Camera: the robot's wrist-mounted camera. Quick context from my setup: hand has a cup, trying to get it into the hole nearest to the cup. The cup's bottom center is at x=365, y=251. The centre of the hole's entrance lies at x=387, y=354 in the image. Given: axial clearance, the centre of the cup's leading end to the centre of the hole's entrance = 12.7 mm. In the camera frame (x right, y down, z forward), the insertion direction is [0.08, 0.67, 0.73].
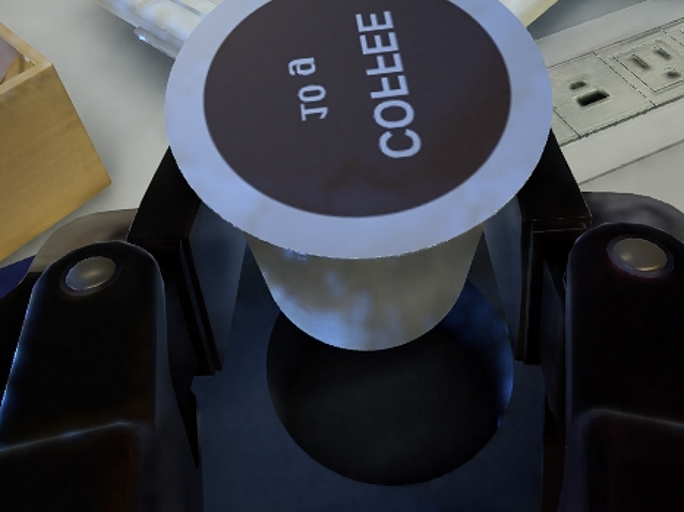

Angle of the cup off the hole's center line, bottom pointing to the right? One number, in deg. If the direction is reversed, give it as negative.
-1

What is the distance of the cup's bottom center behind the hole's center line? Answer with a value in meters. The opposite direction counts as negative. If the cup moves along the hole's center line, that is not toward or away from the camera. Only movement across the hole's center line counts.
0.0141

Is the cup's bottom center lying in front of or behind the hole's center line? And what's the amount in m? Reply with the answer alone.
0.0141 m behind

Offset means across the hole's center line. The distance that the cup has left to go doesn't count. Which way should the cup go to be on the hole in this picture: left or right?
right

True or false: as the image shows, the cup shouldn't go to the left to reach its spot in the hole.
True

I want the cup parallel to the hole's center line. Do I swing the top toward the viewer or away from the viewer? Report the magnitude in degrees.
8 degrees away
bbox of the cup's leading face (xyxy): [264, 165, 467, 352]
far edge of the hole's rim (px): x=379, y=252
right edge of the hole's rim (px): x=512, y=346
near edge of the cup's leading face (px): x=371, y=352
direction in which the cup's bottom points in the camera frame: [0.06, 0.56, 0.83]
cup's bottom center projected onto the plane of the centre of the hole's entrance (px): x=368, y=288
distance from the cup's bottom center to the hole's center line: 0.0144 m
